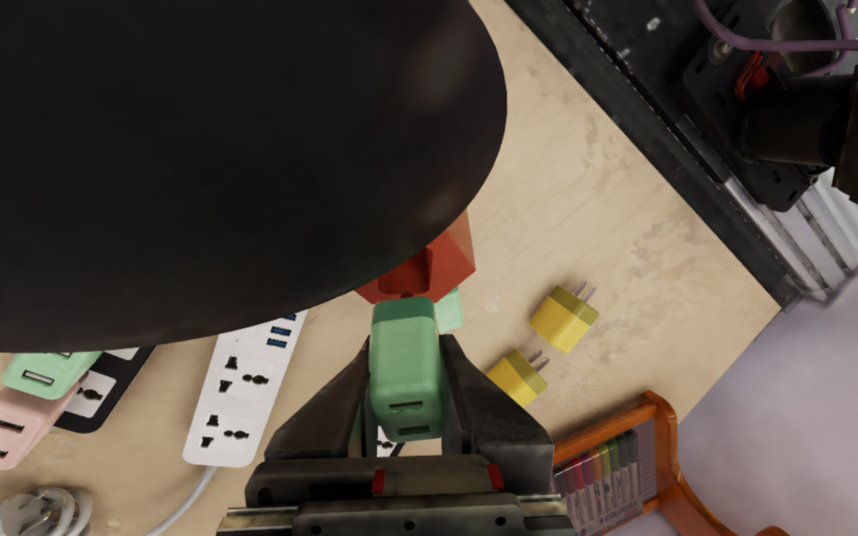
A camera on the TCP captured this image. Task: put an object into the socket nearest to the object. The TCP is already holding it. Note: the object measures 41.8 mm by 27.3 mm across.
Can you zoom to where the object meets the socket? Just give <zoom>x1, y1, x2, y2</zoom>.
<zoom>260, 180, 590, 510</zoom>
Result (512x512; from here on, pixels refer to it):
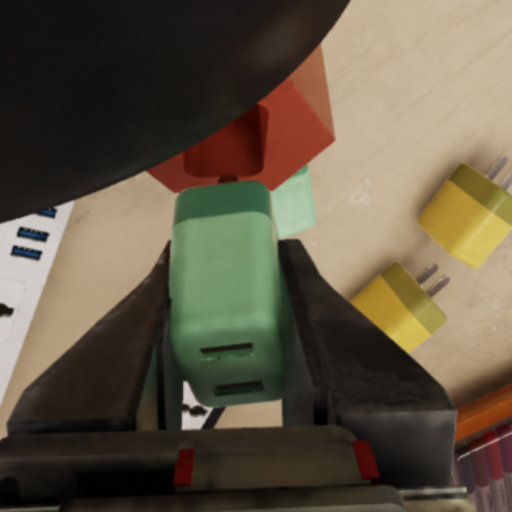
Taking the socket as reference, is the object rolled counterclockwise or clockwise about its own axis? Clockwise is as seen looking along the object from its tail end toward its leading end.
counterclockwise
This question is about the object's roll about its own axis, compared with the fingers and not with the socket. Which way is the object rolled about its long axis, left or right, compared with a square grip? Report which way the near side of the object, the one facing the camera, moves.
left
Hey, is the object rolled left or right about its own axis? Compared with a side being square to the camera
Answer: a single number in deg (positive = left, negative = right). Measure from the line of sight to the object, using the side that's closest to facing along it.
+10
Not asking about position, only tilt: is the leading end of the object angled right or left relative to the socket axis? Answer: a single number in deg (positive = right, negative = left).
+1
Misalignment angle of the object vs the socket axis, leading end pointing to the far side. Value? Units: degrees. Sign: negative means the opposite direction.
+14
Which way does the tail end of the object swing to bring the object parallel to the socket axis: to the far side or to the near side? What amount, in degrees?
far side, 14°
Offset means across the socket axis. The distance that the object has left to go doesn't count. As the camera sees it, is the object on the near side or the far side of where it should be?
the far side
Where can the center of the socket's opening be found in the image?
[223, 143]
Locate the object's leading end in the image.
[231, 189]
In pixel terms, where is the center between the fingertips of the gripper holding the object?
[235, 284]
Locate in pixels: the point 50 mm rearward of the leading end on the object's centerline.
[232, 328]
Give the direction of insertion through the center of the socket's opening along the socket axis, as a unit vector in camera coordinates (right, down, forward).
[-0.05, -0.81, 0.58]
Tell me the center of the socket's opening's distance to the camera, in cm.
19.9 cm
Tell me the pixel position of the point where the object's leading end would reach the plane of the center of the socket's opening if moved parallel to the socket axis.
[230, 149]
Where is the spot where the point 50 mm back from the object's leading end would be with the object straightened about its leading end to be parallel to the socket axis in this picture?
[235, 347]
